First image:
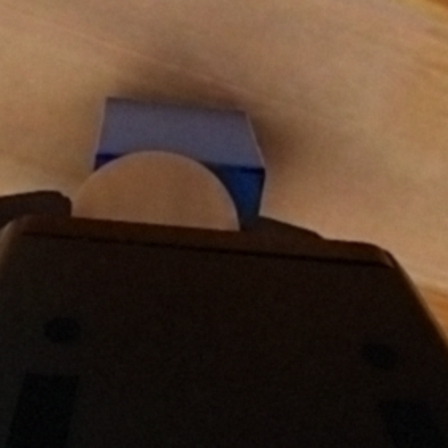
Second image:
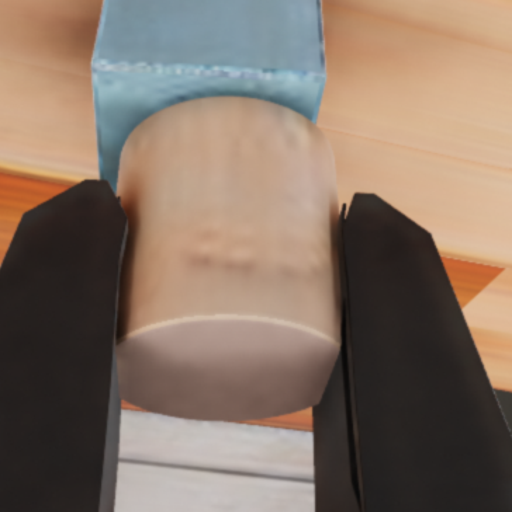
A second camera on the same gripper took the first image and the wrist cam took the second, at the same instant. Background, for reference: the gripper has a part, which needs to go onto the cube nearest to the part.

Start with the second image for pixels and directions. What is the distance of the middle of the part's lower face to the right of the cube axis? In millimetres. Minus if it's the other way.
3.3
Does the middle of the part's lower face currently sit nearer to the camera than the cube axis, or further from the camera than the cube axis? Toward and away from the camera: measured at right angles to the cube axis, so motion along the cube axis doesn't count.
further
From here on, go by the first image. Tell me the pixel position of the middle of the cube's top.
[170, 243]
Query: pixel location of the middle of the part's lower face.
[152, 230]
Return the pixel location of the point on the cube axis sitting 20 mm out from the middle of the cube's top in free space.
[172, 315]
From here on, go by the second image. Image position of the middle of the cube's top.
[204, 148]
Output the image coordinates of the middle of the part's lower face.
[227, 163]
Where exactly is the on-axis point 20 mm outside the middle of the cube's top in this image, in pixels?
[197, 278]
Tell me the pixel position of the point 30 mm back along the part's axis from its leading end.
[225, 373]
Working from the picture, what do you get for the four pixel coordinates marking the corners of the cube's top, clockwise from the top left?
[87, 62], [328, 77], [297, 217], [99, 207]
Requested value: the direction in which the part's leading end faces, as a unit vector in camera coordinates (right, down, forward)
[-0.02, -0.76, 0.65]
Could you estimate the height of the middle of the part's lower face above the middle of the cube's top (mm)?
0.5 mm
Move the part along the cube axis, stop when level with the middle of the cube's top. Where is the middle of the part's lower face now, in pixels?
[227, 160]
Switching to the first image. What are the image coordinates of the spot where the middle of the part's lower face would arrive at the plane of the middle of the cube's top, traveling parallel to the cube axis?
[152, 229]
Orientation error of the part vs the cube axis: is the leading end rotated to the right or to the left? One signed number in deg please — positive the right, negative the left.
1
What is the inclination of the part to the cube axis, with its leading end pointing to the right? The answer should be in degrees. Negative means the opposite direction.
1
